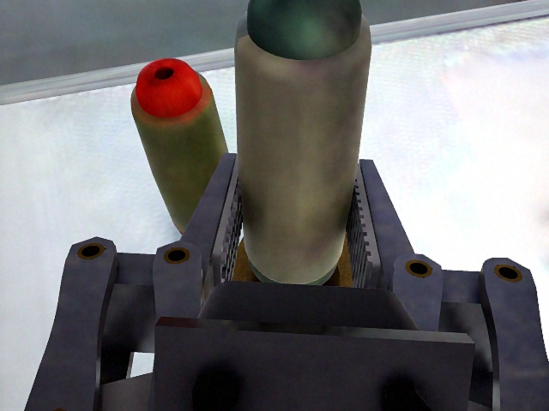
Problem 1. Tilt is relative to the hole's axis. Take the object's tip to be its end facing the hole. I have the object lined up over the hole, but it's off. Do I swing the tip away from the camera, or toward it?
Away from the camera.
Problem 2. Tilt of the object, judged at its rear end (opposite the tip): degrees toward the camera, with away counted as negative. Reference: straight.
-6°
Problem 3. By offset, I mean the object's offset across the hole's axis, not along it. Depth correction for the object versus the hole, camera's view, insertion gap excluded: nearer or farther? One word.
nearer
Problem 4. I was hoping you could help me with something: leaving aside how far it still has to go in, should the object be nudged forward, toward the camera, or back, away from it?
forward
